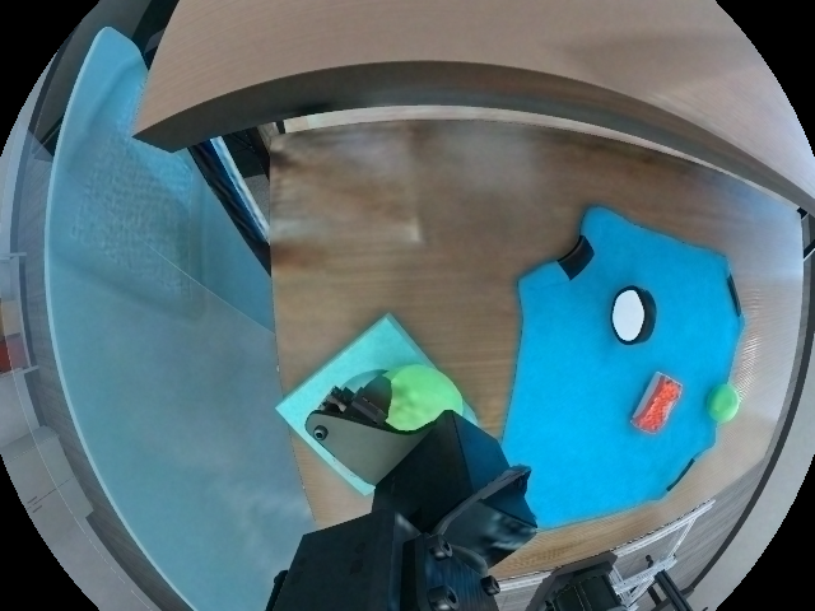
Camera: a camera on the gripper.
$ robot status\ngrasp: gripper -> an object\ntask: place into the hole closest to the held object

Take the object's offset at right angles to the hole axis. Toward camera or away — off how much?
9.3 mm toward the camera.
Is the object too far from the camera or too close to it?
Too close to the camera, by 9.3 mm.
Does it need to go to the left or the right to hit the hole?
left
